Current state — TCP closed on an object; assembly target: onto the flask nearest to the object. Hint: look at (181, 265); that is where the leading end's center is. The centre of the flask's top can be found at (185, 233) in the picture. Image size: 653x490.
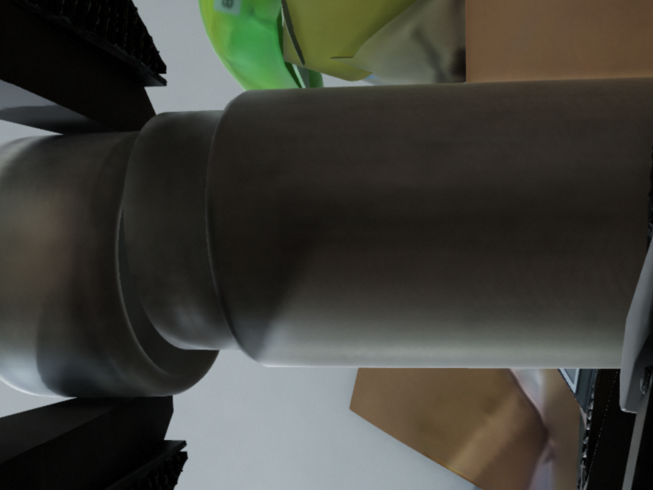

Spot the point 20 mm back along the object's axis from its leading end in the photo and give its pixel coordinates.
(102, 267)
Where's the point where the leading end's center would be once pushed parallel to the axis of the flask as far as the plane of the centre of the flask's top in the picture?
(193, 265)
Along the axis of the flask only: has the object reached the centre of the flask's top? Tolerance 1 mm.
No
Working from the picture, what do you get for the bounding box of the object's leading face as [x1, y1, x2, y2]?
[104, 132, 233, 393]
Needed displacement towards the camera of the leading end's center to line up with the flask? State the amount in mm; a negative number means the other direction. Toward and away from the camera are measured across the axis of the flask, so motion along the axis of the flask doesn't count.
2.6
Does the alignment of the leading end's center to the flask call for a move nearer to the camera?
Yes
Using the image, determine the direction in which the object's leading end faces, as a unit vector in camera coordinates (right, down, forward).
[1.00, -0.01, -0.10]
